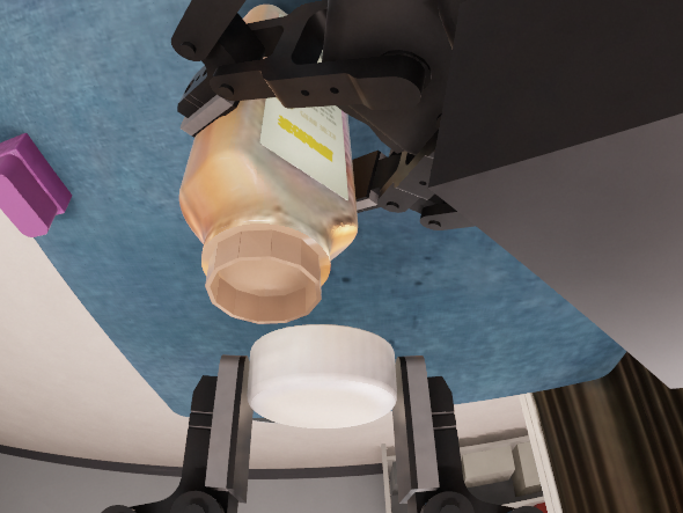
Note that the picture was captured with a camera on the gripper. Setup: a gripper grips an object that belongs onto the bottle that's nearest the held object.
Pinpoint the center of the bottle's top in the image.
(263, 293)
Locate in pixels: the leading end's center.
(321, 357)
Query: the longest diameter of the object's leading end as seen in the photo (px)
143 px
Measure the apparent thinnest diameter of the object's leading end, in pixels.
62 px
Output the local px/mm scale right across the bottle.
3.3
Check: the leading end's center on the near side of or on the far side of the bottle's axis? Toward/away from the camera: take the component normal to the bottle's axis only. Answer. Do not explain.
far side
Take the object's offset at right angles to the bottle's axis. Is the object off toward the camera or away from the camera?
away from the camera
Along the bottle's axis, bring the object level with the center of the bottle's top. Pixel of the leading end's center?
(321, 299)
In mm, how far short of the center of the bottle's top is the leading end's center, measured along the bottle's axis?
20.1 mm
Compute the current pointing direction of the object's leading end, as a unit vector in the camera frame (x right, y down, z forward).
[-0.01, -0.70, 0.71]
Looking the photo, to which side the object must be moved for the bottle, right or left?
Left
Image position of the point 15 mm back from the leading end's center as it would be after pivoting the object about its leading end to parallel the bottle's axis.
(322, 405)
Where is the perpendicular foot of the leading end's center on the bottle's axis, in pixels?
(259, 351)
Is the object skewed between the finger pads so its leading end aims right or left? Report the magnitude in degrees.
left, 0.4 deg
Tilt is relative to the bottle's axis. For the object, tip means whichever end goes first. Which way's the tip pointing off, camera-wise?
Toward the camera.
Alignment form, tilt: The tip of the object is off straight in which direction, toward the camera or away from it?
The tip is off straight by 2.4° toward the camera.
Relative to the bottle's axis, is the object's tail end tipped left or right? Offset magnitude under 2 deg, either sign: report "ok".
ok
